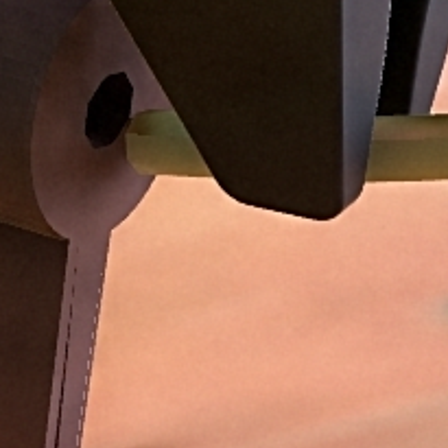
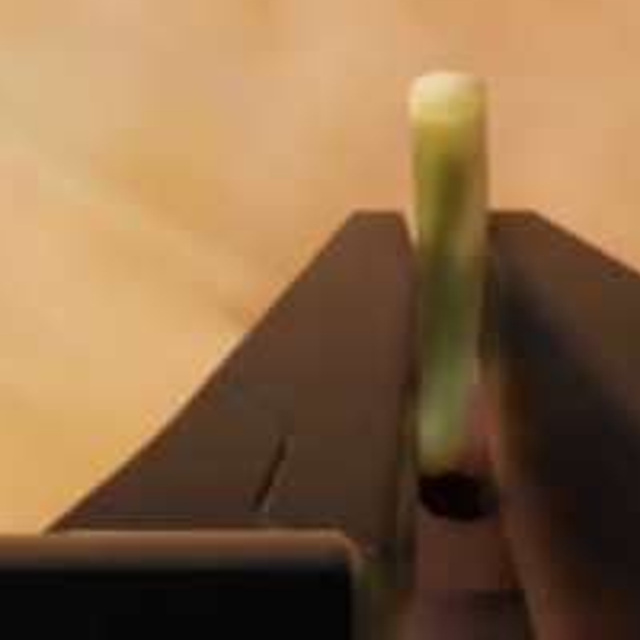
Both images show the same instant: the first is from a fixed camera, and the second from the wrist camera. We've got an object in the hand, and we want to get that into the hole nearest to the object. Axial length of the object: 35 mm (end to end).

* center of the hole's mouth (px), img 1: [109, 110]
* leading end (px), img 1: [142, 142]
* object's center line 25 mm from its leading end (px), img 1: [407, 144]
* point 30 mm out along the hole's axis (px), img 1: [425, 200]
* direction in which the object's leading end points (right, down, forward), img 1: [-0.82, -0.02, 0.58]
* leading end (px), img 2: [428, 451]
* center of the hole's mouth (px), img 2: [458, 496]
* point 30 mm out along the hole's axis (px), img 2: [496, 141]
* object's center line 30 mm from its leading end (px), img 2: [446, 145]
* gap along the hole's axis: 1.7 mm
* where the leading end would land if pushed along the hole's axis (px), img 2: [426, 469]
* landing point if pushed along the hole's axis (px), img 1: [125, 137]
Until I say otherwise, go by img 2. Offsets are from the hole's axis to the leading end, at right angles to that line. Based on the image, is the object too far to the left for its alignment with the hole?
Yes
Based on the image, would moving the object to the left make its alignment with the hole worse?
Yes
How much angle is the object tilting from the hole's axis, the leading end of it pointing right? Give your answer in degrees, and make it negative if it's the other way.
1
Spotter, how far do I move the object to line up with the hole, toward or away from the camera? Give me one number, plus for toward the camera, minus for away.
+2.9 mm
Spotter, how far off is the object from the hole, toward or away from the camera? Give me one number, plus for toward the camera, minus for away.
-2.9 mm
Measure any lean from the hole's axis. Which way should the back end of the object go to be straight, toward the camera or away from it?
Away from the camera, by 13°.
